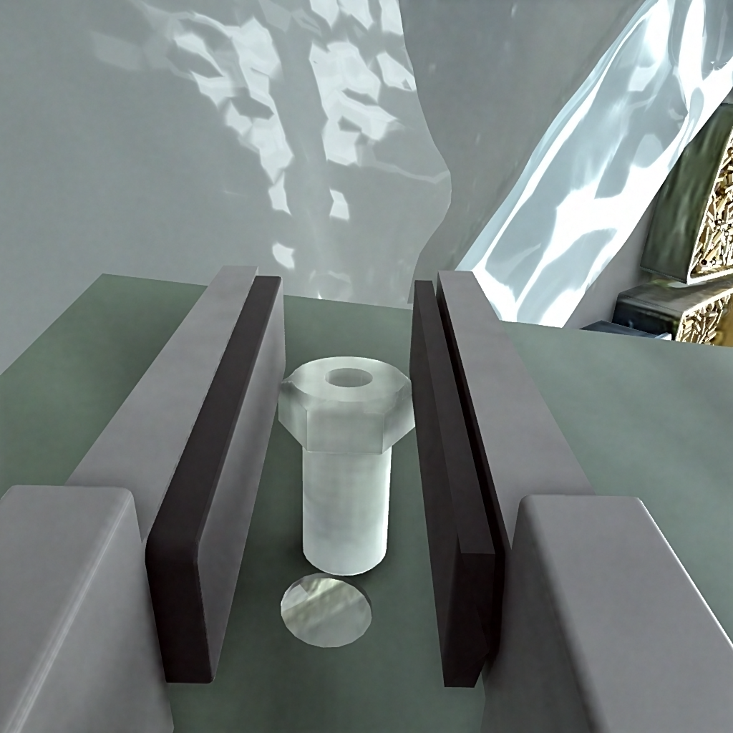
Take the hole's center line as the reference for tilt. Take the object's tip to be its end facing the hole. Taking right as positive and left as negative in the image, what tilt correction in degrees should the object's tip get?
-5.2°

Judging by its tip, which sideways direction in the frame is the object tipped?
Right

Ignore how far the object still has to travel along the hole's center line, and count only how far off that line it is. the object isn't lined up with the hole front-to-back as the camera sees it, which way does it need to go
forward, toward the camera

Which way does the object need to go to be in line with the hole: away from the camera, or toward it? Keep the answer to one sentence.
It needs to go toward the camera.

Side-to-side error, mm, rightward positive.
1 mm

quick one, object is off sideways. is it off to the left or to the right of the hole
to the right

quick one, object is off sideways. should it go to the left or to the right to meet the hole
to the left

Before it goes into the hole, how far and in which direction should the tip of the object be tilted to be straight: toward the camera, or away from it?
7.1° away from the camera

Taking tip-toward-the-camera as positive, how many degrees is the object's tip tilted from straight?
7.1 degrees

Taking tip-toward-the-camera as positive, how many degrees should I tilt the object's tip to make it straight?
-7.1 degrees
